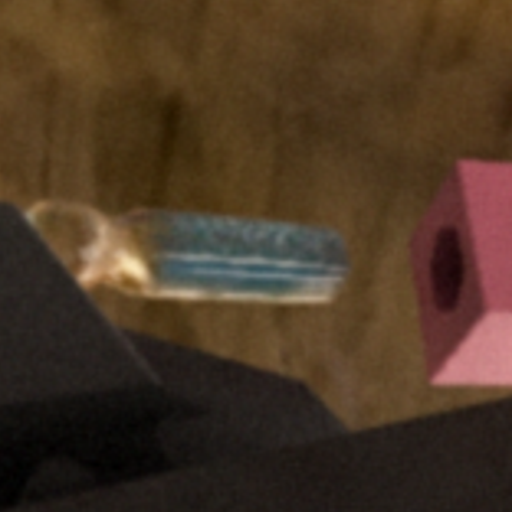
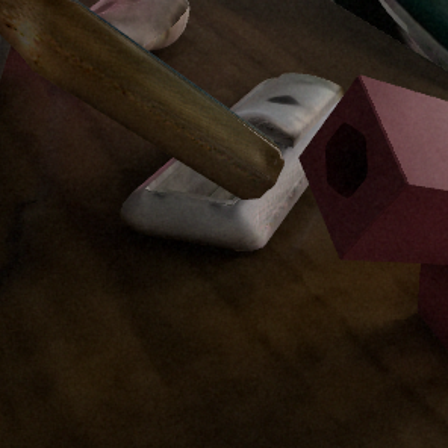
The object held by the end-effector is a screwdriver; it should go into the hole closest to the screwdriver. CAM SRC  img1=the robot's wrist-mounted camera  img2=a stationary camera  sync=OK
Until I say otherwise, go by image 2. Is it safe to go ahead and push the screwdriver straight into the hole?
No. Swing the screwdriver's rear end 26 deg toward the bottom of the picture and 9 deg nearer to the camera, pivoting on its leading end. Shift the screwdriver 5.9 mm toward the top of the picture and 1.6 mm further from the camera. Then guide it straight in.
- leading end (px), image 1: [333, 264]
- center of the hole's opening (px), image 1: [446, 269]
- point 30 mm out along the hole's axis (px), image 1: [269, 262]
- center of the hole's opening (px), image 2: [345, 160]
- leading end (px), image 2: [270, 178]
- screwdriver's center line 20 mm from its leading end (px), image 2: [169, 111]
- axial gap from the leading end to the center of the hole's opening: 17.7 mm
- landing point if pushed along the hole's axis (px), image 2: [347, 189]
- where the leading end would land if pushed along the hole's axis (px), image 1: [433, 269]
